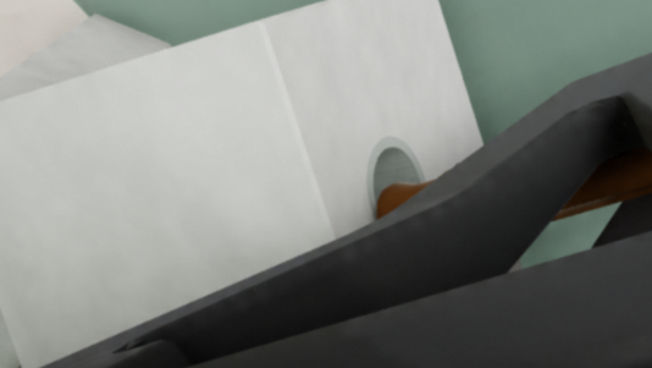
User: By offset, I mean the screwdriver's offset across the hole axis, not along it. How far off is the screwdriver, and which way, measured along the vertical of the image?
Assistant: 4 mm toward the bottom
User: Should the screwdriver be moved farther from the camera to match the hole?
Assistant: Yes
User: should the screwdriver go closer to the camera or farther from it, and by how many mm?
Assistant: farther from the camera, 4 mm
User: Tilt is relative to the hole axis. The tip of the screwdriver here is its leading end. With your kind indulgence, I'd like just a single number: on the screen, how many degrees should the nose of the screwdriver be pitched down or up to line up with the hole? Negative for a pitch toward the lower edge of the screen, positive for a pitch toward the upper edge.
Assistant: +5°
